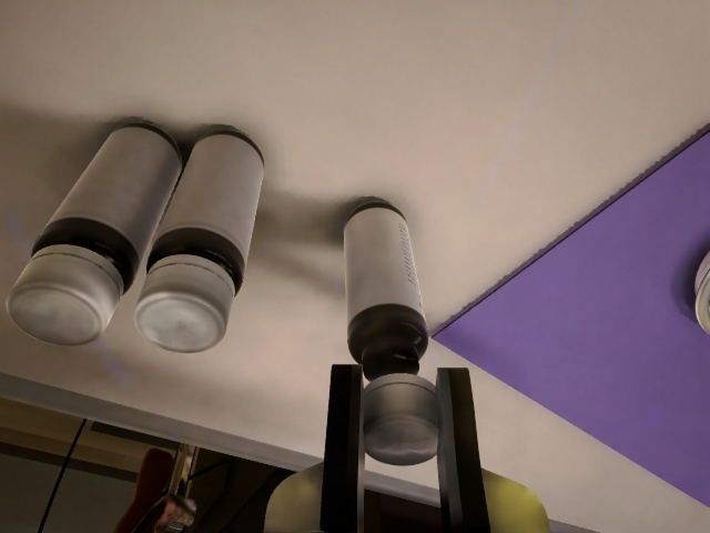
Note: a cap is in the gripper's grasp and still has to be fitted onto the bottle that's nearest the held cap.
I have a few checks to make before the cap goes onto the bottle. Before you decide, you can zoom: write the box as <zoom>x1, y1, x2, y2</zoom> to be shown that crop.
<zoom>320, 300, 490, 470</zoom>
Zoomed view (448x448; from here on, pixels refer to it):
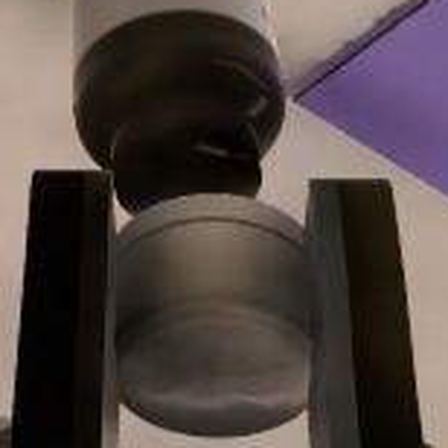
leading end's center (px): (212, 263)
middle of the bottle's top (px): (188, 183)
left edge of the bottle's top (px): (113, 191)
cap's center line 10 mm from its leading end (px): (214, 346)
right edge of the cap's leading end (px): (318, 258)
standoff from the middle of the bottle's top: 9.8 mm
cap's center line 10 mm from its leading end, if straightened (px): (223, 351)
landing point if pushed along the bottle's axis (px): (203, 185)
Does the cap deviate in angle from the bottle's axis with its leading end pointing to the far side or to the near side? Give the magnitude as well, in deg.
far side, 5 degrees
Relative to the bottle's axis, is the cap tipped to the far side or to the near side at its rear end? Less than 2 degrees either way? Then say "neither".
near side
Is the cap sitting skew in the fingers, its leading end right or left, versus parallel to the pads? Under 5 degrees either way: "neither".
neither
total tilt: 7 degrees
